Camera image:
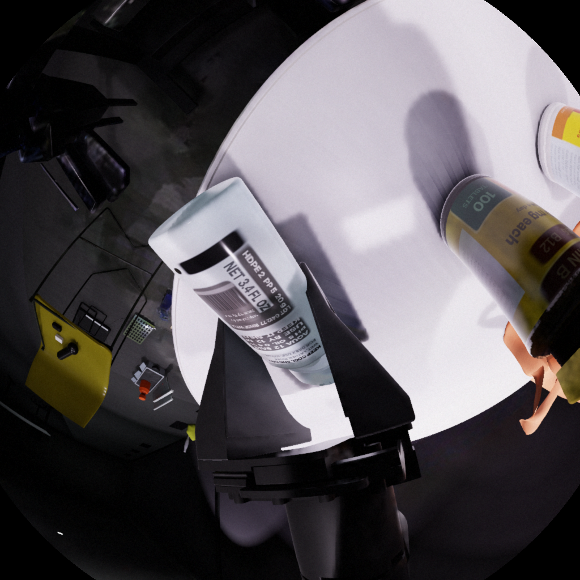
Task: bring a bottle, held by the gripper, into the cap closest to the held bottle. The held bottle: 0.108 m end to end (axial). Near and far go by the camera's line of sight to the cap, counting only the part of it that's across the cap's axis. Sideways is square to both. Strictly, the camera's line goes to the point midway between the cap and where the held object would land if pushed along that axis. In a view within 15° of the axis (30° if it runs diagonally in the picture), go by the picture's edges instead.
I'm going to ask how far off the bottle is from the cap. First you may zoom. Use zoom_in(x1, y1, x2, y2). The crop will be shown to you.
zoom_in(240, 290, 360, 410)
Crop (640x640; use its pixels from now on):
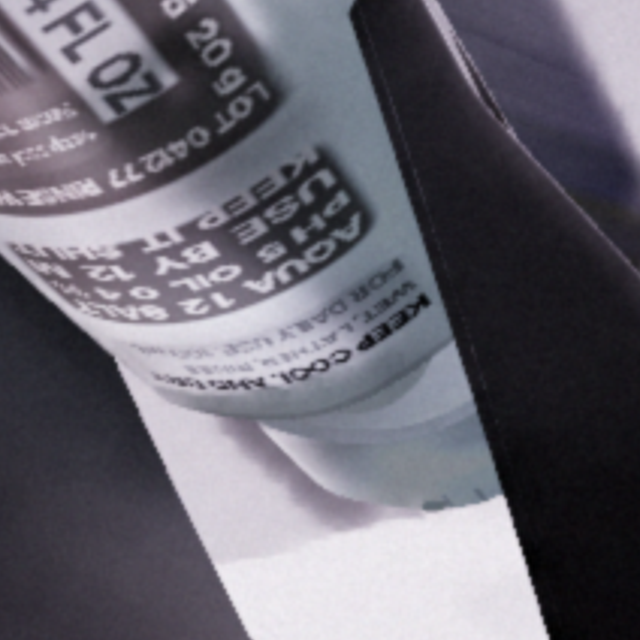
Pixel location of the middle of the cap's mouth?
(406, 329)
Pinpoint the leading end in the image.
(367, 344)
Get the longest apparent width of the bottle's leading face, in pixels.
154
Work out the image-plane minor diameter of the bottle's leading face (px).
123
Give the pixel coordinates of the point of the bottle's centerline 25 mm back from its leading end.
(271, 234)
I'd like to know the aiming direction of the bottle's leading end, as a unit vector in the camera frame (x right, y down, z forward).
[0.45, 0.64, 0.62]
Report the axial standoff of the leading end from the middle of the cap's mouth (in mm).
4.9
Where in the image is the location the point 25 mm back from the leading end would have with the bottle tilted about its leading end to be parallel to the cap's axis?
(275, 228)
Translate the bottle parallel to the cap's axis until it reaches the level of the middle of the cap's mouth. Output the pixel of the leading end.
(382, 363)
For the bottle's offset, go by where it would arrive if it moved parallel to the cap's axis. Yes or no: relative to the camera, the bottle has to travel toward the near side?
No
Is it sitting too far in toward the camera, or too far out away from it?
Too far in toward the camera
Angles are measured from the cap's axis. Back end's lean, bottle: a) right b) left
b
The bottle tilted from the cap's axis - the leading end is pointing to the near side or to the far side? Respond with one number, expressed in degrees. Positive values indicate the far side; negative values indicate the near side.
1
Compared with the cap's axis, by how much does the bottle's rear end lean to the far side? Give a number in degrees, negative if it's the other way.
-1
